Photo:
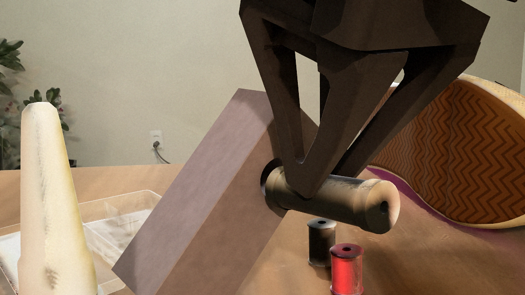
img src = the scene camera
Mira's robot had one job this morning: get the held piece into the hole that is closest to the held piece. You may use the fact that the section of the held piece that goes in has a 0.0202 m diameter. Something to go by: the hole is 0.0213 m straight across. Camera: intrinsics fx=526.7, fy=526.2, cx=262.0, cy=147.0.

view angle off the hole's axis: 39.2 deg
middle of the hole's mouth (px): (278, 178)
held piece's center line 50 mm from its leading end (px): (360, 202)
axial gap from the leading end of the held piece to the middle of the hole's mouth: 6 mm
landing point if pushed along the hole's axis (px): (274, 184)
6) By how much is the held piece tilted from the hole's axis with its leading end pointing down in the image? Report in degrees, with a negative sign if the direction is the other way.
5.7
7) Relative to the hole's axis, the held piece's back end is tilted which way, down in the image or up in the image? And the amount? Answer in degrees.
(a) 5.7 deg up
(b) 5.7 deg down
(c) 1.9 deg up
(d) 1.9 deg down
a
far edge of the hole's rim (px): (294, 184)
